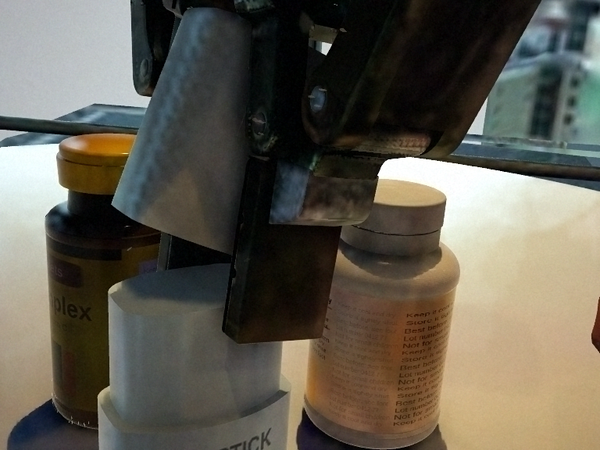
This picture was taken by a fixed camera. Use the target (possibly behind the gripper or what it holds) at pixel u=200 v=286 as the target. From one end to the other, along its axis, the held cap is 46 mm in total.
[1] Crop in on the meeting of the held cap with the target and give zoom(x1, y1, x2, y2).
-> zoom(30, 90, 350, 410)
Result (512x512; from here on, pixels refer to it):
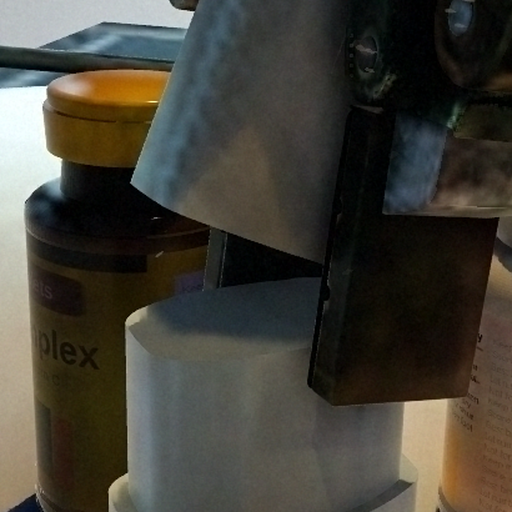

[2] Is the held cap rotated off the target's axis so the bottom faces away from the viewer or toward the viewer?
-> Toward

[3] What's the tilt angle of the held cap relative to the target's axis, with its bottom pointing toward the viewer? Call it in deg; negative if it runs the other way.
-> +12

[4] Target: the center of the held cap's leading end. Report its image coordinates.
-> [292, 239]

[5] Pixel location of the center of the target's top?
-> [272, 314]

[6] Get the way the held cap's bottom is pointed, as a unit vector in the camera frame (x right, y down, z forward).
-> [-0.36, 0.93, 0.05]

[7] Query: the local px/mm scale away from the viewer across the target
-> 2.8

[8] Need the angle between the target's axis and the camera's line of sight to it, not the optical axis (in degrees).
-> 67°

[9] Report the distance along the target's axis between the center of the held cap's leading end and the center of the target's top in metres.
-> 0.0115 m

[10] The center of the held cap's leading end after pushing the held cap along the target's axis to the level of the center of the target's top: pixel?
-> [289, 316]
